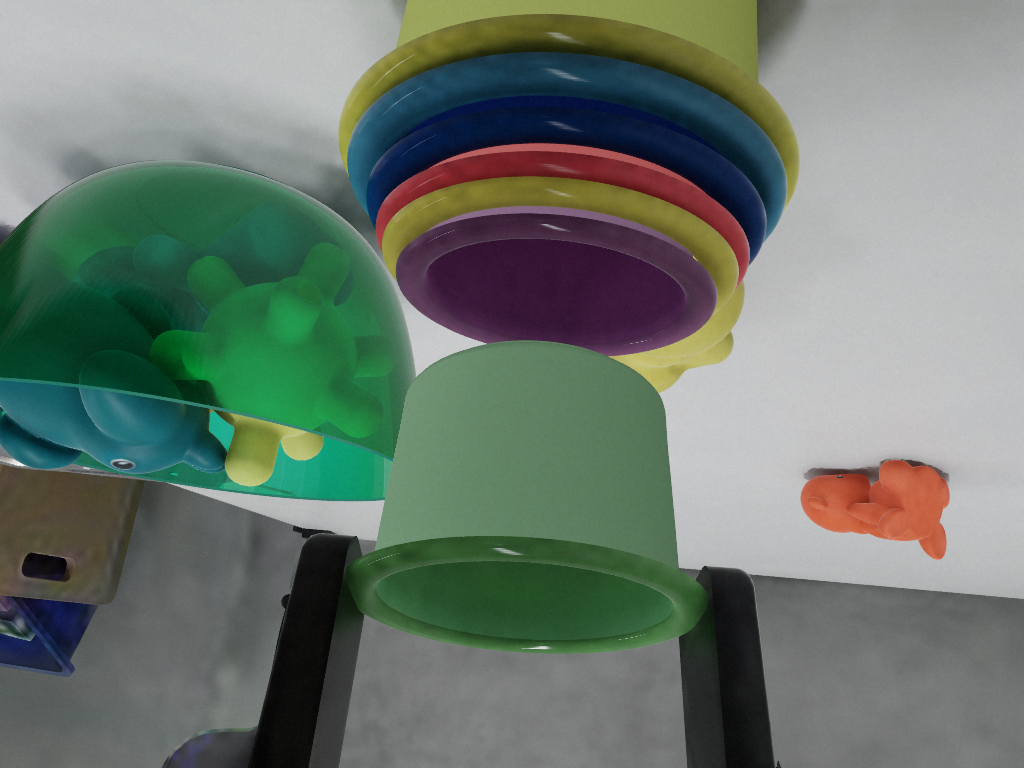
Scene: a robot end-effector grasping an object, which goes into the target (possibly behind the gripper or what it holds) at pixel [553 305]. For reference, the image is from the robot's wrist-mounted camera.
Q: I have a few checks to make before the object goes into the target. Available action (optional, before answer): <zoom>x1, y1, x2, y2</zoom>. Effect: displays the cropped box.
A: <zoom>230, 130, 820, 720</zoom>
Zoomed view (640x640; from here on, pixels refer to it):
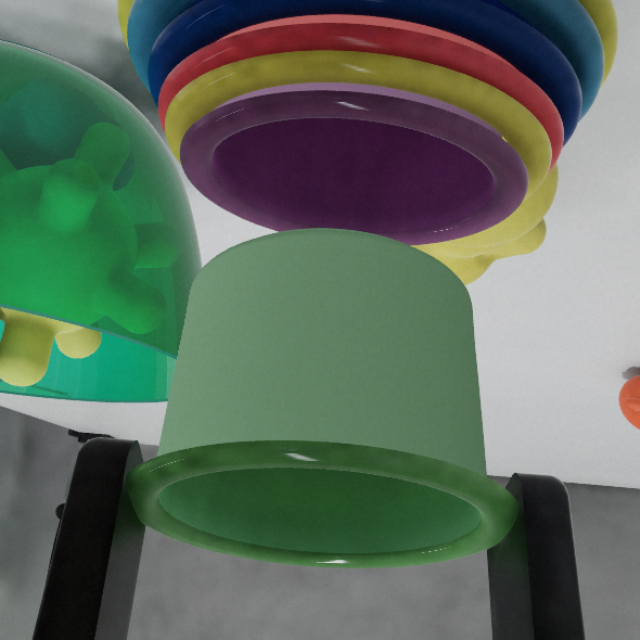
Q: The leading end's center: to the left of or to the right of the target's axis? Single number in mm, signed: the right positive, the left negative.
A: -1.3
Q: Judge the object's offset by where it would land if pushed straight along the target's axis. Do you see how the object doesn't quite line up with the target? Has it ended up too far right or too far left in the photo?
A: It's ended up too far left.
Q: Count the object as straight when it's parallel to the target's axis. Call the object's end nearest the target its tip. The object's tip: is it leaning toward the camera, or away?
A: away
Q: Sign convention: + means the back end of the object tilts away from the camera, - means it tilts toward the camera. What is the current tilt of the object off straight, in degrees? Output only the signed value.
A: -13.1
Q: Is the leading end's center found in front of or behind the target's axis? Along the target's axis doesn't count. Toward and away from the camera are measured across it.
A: In front
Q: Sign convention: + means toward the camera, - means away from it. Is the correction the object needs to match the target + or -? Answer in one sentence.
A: The correction is -.
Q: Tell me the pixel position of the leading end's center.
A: x=330, y=296
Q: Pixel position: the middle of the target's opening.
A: x=350, y=189
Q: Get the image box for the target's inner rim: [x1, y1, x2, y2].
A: [208, 121, 497, 240]
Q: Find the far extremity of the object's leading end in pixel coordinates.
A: x=326, y=354
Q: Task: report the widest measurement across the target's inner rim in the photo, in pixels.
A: 290 px
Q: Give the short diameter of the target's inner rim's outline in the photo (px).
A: 116 px
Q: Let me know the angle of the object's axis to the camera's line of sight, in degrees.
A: 60.5 degrees
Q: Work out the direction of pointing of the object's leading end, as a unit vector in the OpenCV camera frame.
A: [0.06, -0.86, 0.51]
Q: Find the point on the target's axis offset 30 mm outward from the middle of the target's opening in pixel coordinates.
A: x=332, y=360
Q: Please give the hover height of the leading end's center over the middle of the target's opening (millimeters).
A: 20.4 mm
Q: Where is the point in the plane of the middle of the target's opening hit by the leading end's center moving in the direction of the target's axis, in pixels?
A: x=343, y=180
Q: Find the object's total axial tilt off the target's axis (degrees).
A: 13.4 degrees
